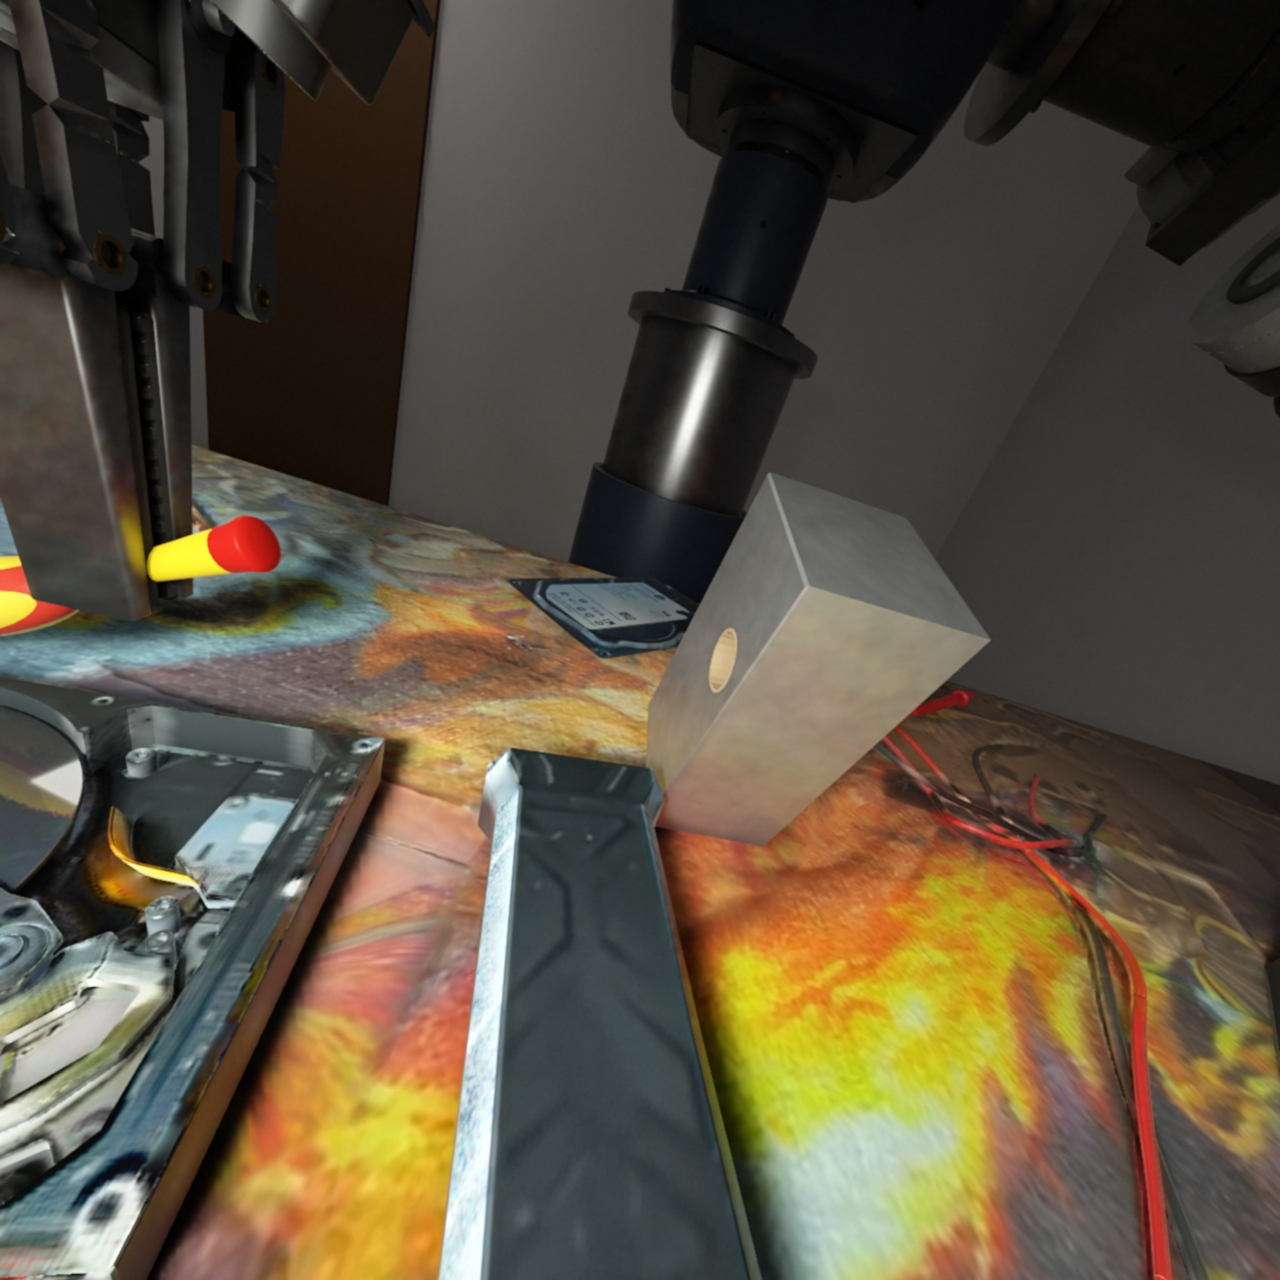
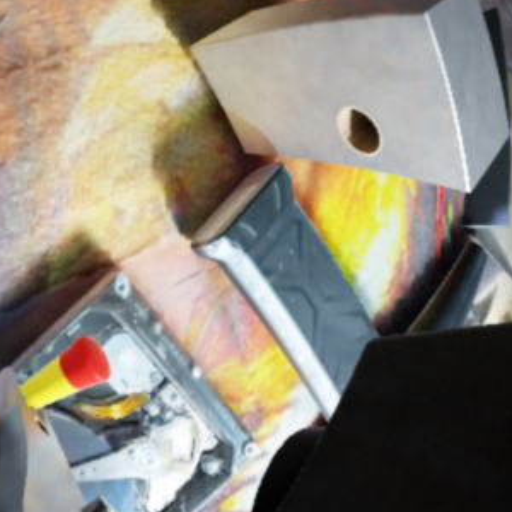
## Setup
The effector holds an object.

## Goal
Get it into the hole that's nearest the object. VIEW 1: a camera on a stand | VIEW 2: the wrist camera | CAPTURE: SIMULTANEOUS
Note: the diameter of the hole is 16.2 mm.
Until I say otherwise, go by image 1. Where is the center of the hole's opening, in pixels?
(722, 660)
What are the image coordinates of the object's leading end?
(263, 542)
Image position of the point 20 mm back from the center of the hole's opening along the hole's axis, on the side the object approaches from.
(653, 642)
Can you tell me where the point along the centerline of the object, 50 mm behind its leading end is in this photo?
(62, 583)
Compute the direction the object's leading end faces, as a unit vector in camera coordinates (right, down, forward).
[0.98, -0.19, -0.03]
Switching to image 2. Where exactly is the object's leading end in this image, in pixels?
(99, 355)
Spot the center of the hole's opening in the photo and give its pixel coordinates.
(359, 131)
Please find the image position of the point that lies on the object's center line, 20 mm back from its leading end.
(41, 389)
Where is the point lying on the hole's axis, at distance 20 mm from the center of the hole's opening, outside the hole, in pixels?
(328, 158)
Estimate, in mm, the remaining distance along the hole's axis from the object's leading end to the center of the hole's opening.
116.3 mm
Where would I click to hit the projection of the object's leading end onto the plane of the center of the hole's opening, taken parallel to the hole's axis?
(359, 132)
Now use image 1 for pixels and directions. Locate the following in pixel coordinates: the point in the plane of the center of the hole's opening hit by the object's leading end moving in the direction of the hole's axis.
(722, 660)
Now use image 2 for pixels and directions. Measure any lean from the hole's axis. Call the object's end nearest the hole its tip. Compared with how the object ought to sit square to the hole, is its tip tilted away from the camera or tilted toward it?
Toward it
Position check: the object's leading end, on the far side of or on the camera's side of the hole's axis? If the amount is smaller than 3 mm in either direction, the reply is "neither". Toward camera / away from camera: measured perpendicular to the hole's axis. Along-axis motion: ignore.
neither
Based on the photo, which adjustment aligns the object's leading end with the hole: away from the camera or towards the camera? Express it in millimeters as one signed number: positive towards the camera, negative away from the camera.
0.1
